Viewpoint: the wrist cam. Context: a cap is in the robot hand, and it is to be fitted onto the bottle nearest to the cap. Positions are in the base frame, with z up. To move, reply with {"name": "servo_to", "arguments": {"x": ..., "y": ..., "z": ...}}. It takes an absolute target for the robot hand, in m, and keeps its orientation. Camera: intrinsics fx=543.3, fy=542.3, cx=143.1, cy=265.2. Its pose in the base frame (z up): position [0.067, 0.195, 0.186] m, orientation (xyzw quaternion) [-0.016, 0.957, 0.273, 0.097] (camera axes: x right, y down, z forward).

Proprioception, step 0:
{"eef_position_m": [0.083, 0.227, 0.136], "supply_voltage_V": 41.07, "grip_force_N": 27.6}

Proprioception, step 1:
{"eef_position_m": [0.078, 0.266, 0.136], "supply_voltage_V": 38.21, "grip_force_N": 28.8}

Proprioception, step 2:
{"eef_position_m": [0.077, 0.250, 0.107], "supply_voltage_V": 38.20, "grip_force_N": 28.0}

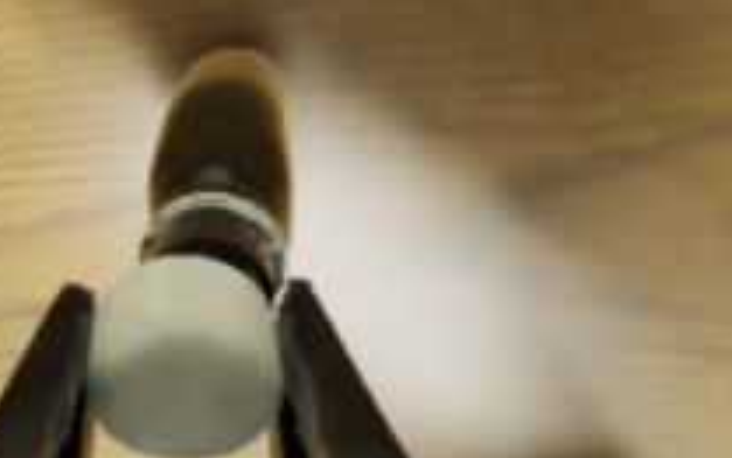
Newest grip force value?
28.0 N
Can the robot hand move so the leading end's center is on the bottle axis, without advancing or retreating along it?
{"name": "servo_to", "arguments": {"x": 0.074, "y": 0.249, "z": 0.107}}
